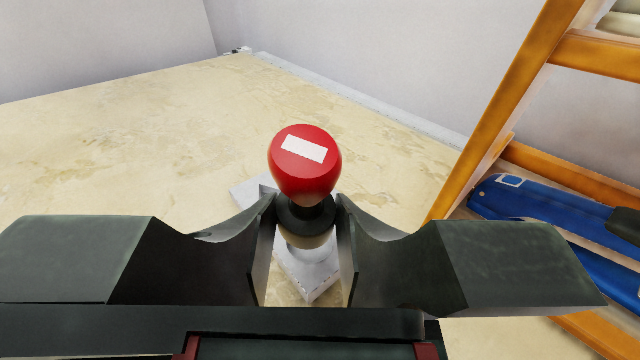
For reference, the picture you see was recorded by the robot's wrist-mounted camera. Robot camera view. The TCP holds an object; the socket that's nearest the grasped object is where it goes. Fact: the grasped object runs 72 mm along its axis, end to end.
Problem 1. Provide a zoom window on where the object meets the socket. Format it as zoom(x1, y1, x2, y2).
zoom(250, 60, 500, 310)
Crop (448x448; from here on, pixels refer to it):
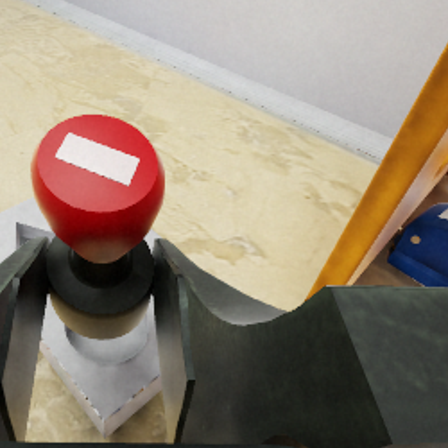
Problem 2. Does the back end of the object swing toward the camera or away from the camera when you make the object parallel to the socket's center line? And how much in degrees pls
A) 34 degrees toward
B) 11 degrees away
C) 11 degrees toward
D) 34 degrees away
B
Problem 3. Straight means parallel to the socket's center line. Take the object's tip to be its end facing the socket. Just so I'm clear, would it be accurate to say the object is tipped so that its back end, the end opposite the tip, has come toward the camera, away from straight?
Yes
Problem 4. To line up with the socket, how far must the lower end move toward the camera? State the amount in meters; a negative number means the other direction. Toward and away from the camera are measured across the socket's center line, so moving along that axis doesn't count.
-0.0099
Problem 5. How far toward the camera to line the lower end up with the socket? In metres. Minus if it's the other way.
-0.0099
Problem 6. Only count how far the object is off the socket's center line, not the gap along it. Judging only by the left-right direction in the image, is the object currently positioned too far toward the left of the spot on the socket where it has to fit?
Yes
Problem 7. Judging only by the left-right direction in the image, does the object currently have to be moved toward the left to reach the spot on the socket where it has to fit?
No
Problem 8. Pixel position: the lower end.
(99, 289)
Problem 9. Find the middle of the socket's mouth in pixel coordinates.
(106, 322)
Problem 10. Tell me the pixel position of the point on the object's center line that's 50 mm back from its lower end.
(94, 213)
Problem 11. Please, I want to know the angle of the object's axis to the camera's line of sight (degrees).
24 degrees
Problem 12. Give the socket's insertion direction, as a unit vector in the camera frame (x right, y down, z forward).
[-0.01, 0.72, 0.70]
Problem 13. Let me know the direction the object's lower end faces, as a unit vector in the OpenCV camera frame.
[-0.02, 0.57, 0.82]
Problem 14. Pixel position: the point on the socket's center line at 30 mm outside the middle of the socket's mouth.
(105, 282)
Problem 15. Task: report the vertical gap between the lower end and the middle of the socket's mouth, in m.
0.0393 m
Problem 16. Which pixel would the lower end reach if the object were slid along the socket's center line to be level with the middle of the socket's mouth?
(102, 342)
